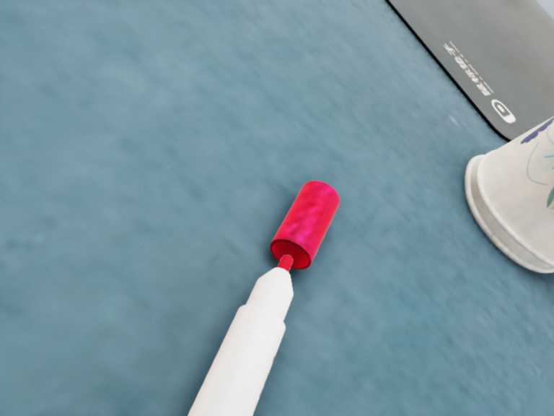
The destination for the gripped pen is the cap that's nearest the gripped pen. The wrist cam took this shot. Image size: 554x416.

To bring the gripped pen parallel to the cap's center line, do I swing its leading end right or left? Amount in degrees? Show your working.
Leading end at (288, 256)
50 mm back along its center line: (222, 410)
If it were straight, that would be at (210, 407)
The difference has a component of 12.3 px right
At about 4.08 px/mm, that's 12.3 / 4.08 = 3.0 mm
Its tail end leans asin(3.0 / 50) = 3° that way, so its leading end points left
Answer: Right, 3 degrees
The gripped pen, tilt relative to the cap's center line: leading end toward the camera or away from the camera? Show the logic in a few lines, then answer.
If it were straight, the gripped pen would be seen about 57° from end-on
It's seen about 54° from end-on
Its tail end leans 57 - 54 = 3° toward the camera, so its leading end points away from the camera
Answer: Away
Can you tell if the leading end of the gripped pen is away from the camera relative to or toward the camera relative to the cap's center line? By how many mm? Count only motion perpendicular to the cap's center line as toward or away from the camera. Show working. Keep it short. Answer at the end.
Leading end at (288, 256), cap at (290, 255)
Gap along the axis ≈ 5.0 mm
Pushed straight in, it lands at (294, 245)
Its miss has a component of 10.5 px toward the camera
Scale that way ≈ 1.64 px/mm
Offset = 10.5 / 1.64 = 6.4 mm
Answer: Toward, 6.4 mm
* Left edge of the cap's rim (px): (272, 245)
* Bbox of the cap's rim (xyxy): [272, 241, 308, 267]
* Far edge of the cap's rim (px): (285, 264)
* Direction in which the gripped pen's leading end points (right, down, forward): [0.34, -0.67, 0.66]
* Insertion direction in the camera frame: [0.41, -0.68, 0.61]
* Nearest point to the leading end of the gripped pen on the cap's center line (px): (284, 266)
